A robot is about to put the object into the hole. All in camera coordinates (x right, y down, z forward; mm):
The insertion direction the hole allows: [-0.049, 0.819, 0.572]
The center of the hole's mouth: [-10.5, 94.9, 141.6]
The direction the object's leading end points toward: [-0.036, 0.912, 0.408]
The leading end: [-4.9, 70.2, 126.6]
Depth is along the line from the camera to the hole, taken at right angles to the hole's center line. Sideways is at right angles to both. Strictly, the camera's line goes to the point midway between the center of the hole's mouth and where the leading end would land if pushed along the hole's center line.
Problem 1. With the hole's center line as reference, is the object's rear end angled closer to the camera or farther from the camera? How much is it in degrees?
Farther, 11°
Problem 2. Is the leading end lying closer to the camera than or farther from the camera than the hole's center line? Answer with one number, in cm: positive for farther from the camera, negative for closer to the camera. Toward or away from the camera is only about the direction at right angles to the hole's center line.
+0.18
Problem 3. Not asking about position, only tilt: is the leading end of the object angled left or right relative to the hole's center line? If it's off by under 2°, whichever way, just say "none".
none
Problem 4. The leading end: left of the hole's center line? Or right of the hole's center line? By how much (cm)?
Right, 0.41 cm
